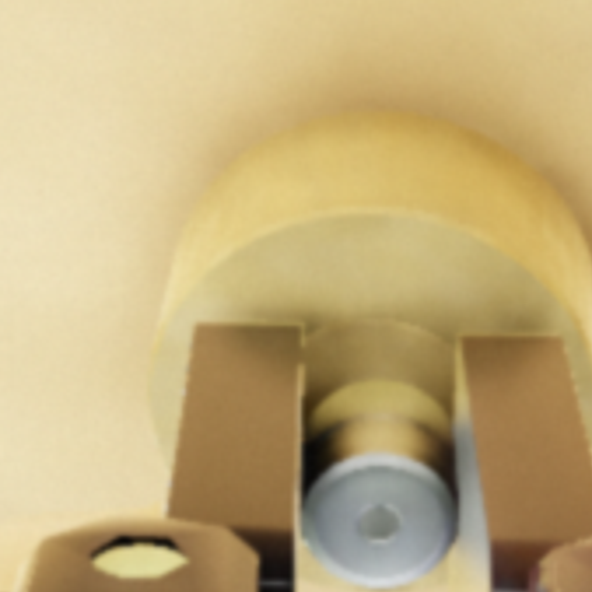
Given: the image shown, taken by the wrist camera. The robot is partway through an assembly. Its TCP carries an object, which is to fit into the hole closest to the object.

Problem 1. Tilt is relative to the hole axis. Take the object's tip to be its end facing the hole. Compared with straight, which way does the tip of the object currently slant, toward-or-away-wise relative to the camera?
Away from the camera

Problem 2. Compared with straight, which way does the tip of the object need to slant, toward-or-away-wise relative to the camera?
Toward the camera

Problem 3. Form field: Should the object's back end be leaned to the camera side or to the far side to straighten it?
The back end should be leaned 5° to the far side.

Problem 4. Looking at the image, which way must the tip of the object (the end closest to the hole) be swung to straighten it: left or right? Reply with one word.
right
